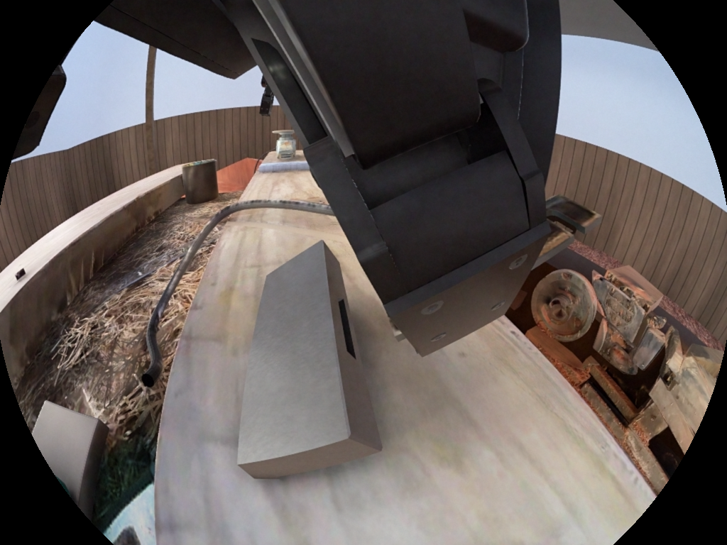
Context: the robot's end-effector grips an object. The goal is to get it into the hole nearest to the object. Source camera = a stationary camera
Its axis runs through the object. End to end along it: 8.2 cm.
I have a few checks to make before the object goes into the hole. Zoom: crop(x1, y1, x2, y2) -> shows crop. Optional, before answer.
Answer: crop(300, 100, 680, 480)
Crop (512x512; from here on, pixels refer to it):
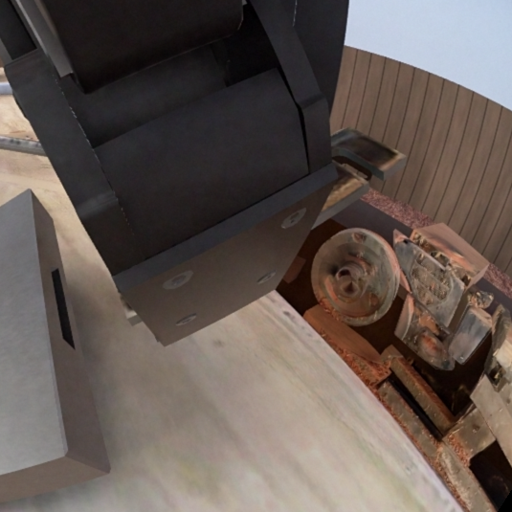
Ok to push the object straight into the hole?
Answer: Not yet. Swing the object's tail end 3° up in the image, pivoting on its leading end. Move the object 2.5 mm up in the image and 1.2 mm towards the camera. Then slide it straight in.
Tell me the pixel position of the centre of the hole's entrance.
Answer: [60, 298]
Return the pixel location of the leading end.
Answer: [115, 281]
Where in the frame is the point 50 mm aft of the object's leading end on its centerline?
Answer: [294, 186]
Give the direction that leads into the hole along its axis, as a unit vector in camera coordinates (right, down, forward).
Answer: [-0.86, 0.50, 0.12]
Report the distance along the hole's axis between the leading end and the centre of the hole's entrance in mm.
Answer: 13.1 mm
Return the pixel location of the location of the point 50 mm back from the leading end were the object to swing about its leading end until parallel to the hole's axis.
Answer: [290, 177]
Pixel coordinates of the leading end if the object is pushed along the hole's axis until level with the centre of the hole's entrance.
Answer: [66, 307]
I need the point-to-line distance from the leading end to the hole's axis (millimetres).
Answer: 2.8 mm
